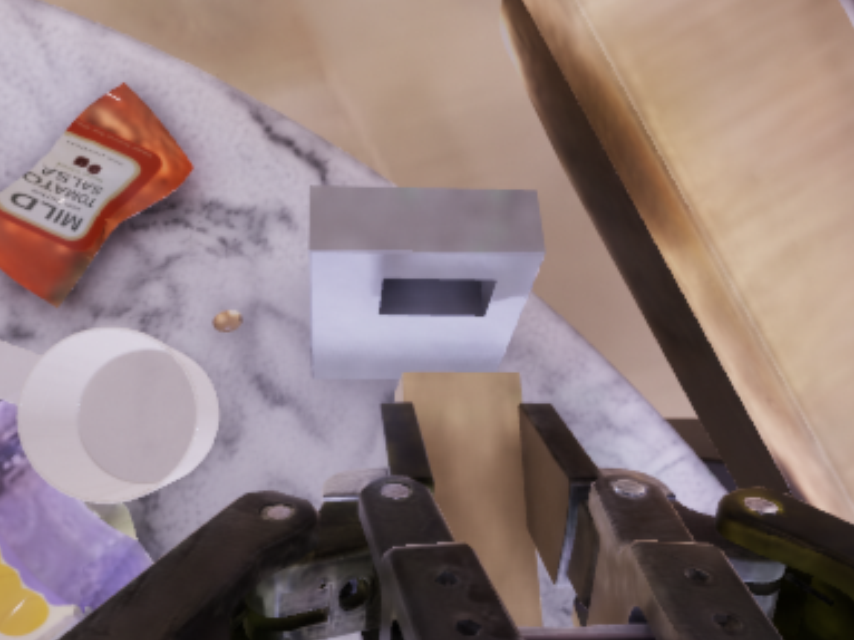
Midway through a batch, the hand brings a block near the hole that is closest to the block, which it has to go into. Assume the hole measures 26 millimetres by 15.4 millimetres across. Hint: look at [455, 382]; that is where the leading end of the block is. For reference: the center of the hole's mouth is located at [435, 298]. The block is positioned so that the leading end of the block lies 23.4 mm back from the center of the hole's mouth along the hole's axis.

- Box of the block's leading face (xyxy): [393, 371, 520, 393]
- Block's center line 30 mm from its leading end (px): [464, 519]
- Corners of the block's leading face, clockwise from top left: [402, 371], [520, 371], [503, 392], [393, 393]
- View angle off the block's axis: 72 degrees
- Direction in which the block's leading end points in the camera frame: [-0.03, -0.95, 0.30]
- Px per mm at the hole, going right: 4.3
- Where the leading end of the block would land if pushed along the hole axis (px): [448, 293]
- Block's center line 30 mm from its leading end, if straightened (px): [465, 514]
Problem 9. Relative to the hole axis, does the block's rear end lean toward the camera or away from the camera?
Away
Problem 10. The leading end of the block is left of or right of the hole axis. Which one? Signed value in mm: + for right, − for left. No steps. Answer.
3.0
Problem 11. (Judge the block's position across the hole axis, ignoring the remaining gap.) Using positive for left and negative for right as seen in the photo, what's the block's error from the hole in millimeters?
-3.0 mm
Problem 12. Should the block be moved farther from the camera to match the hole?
Yes
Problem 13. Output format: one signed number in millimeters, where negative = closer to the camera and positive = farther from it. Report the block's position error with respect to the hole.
-1.6
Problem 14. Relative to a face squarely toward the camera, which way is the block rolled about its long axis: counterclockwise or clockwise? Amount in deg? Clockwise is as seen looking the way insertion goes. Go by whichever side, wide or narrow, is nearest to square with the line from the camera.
Clockwise, 12 degrees
